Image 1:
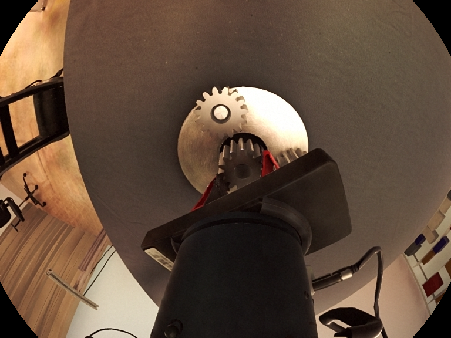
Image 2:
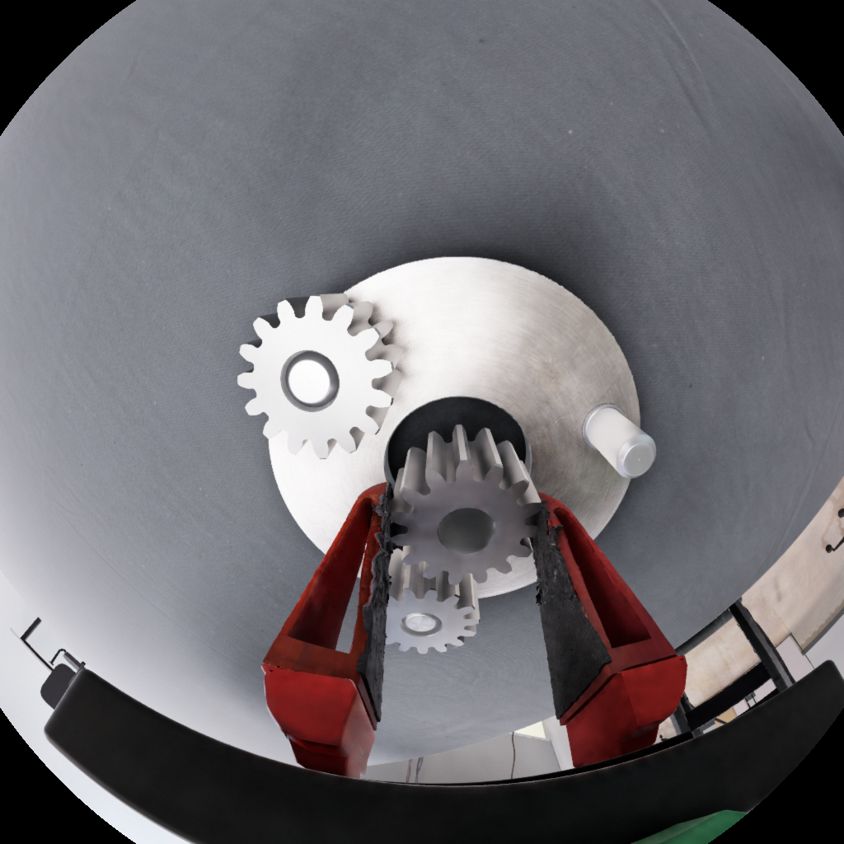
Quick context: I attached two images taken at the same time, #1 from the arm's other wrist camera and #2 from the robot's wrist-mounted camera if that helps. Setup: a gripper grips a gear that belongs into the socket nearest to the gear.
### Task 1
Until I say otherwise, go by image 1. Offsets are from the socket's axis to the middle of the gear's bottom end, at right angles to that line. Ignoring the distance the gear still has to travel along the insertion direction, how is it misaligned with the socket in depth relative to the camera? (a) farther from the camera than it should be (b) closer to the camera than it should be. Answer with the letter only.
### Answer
b
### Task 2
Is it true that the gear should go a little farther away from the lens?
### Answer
Yes
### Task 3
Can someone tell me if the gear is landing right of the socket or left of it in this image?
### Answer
It's landing left of it.
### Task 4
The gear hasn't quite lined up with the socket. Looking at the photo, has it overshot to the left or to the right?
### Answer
It has overshot to the left.
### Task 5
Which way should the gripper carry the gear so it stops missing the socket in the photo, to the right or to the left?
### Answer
It should carry it to the right.
